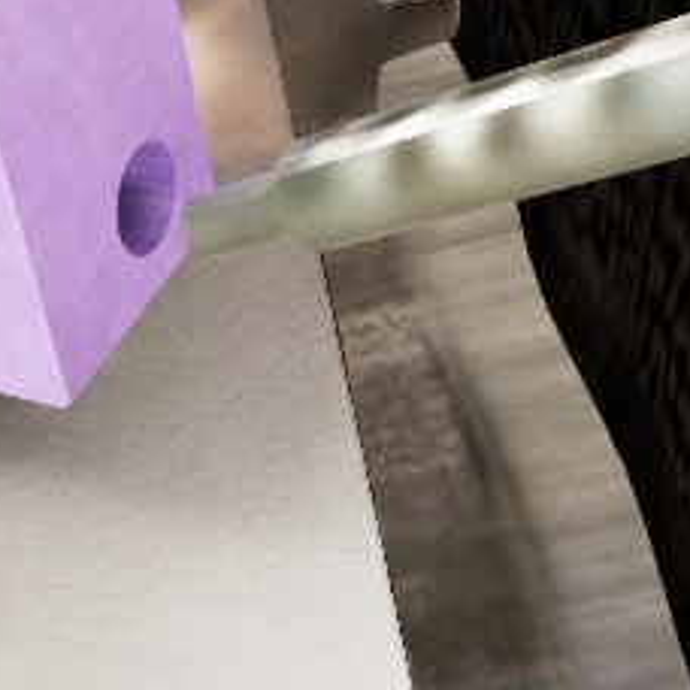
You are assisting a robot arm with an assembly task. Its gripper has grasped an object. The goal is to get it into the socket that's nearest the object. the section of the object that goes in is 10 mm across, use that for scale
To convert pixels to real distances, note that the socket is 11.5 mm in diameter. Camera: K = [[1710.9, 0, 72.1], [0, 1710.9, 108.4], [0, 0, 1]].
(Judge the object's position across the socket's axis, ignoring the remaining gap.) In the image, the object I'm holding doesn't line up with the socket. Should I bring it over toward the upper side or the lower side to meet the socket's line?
upper
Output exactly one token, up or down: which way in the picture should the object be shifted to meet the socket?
up
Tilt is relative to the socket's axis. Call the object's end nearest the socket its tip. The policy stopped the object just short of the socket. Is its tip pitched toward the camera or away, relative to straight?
Its tip is pitched away from the camera.
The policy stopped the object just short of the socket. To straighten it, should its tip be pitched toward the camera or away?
Its tip should be pitched toward the camera.
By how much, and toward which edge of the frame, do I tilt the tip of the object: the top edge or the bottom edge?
20.0° toward the top edge
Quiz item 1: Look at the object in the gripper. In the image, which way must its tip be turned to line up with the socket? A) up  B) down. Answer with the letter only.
A
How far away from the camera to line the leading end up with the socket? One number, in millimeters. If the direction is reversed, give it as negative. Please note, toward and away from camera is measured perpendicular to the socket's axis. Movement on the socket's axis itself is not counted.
5
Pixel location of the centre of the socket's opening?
[147, 198]
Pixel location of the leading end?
[202, 227]
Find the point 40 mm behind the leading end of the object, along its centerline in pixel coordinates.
[591, 114]
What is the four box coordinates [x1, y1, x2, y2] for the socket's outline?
[116, 139, 176, 257]
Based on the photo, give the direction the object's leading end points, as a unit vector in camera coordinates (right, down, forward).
[-0.70, 0.26, 0.66]
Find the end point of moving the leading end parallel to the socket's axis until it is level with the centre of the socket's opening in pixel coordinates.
[118, 213]
